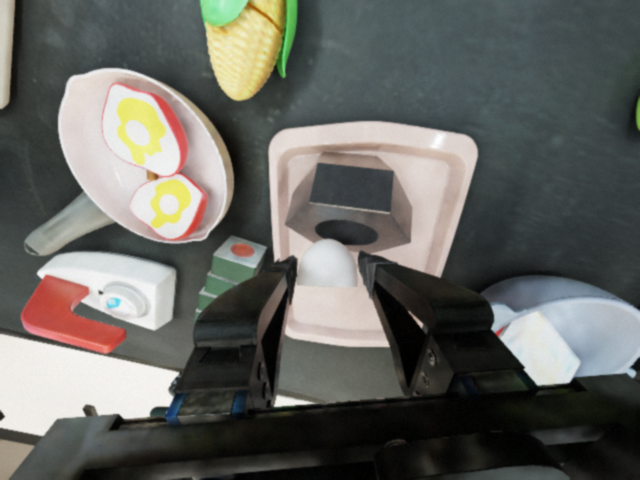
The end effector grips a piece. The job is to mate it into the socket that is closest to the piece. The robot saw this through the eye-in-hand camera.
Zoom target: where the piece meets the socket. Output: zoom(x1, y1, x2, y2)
zoom(240, 150, 410, 320)
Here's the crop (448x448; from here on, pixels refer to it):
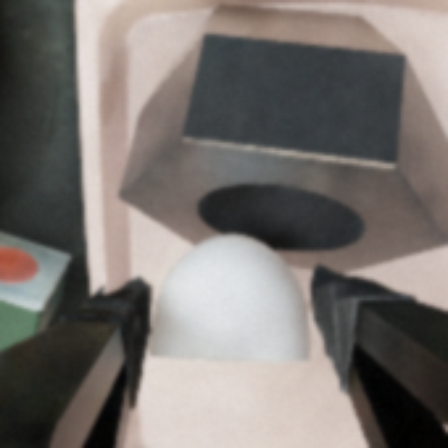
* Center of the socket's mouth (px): (278, 221)
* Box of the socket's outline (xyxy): [197, 184, 365, 251]
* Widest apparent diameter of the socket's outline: 170 px
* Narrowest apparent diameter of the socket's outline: 64 px
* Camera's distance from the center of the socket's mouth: 14.7 cm
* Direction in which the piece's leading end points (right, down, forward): [0.03, -0.98, 0.18]
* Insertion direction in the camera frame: [0.18, -0.93, 0.33]
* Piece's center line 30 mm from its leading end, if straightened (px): (211, 355)
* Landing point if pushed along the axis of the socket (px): (235, 219)
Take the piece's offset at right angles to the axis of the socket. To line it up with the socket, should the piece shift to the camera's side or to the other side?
the camera's side
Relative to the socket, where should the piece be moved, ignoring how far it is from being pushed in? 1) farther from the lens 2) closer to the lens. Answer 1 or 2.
2
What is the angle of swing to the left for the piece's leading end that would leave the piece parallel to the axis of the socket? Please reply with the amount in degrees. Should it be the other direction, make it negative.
-8
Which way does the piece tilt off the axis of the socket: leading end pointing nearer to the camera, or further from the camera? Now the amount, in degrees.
Nearer, 9 degrees
